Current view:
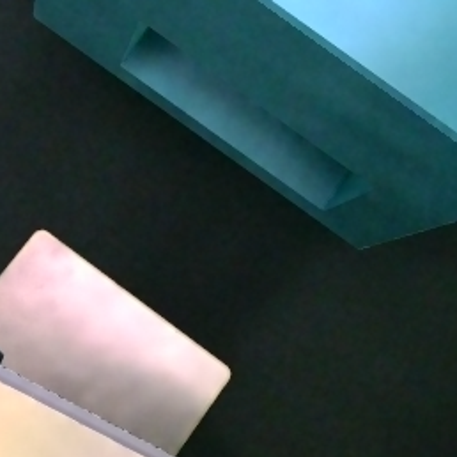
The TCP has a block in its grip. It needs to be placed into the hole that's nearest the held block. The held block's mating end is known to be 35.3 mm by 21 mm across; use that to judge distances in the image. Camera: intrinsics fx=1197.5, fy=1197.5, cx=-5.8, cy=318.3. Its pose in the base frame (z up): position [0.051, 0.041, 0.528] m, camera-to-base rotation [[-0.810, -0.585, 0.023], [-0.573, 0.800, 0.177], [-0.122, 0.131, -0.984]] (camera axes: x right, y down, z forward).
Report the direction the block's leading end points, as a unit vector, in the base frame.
[-0.04, -0.92, -0.38]

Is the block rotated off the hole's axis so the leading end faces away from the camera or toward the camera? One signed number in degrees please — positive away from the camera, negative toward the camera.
11

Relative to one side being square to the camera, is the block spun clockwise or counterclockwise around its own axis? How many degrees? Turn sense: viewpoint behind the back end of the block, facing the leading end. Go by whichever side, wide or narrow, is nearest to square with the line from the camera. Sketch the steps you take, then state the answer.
Across its leading end, its midline runs from (33, 242) to (216, 382)
Square to the camera, that would run from (32, 243) to (217, 381)
So it's rolled about 2° clockwise
So: 2° clockwise

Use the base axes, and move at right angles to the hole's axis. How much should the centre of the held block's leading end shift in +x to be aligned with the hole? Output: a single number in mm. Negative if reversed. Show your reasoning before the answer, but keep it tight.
Move right ≈ -2.8 mm, along [-1.00, -0.01, 0.05]
Move away from the camera ≈ -0.2 mm, along [-0.05, 0.20, -0.98]
x: -2.8 × -1.0 + -0.2 × -0.05 = 2.8 mm
So: 2.8

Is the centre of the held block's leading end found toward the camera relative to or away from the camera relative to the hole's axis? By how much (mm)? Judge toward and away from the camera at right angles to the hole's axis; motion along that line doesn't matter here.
0.2 mm away

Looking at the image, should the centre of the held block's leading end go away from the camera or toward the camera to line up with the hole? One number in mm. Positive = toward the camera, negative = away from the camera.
0.2

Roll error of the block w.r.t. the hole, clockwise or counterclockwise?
Counterclockwise
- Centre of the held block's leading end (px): (124, 311)
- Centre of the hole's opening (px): (238, 122)
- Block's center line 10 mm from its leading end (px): (85, 362)
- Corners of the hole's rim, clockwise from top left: (139, 19), (375, 188), (323, 211), (119, 65)
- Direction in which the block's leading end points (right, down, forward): [0.61, -0.77, 0.21]
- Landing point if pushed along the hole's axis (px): (252, 133)
